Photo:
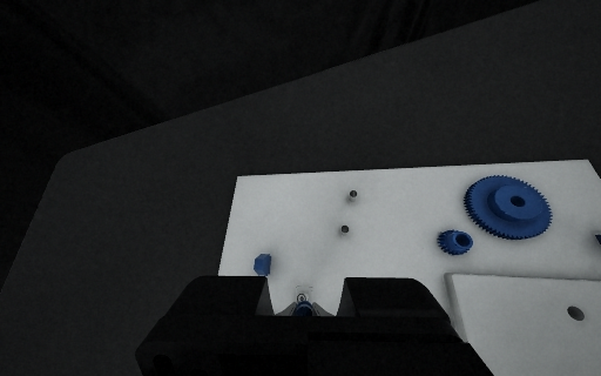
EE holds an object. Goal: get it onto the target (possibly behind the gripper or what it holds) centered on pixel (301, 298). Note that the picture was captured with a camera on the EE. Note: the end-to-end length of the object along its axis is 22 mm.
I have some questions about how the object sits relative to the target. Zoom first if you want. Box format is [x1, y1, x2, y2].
[250, 220, 370, 340]
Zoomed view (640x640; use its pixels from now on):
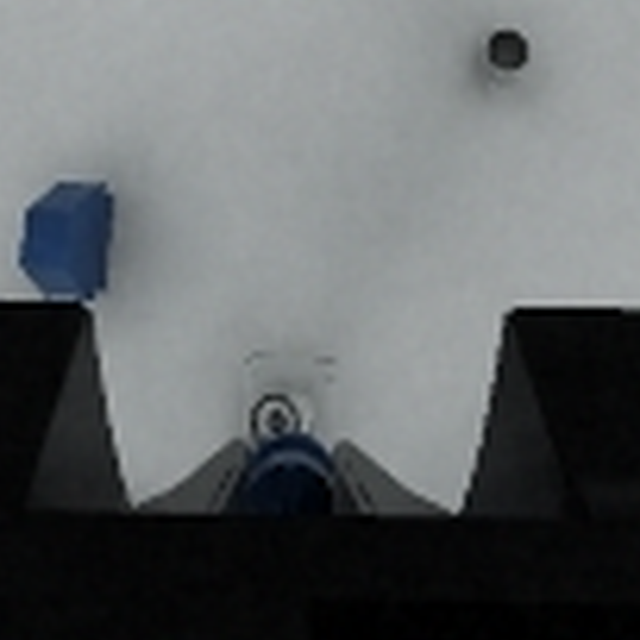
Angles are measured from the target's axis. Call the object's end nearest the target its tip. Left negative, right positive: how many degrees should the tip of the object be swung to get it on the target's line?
9.6°
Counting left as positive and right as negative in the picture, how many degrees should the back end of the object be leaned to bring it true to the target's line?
9.6°
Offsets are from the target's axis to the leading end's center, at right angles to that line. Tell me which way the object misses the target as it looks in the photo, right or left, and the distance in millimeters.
Right, 6.7 millimeters
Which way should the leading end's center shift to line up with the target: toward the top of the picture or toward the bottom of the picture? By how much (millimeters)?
up, 5.2 mm
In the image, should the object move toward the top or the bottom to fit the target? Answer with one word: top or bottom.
top
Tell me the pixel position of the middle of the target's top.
[274, 422]
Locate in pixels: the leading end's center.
[291, 484]
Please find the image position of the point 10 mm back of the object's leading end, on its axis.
[290, 506]
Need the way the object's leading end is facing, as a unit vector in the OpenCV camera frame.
[0.03, 0.31, 0.95]
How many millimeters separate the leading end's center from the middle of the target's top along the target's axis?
Hard to tell when looking along the axis: probably 7 to 29 mm. A side view would settle it.
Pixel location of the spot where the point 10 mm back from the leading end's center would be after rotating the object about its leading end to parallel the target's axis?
[278, 498]
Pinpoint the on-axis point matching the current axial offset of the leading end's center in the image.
[247, 442]
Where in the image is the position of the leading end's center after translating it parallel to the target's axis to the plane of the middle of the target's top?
[313, 459]
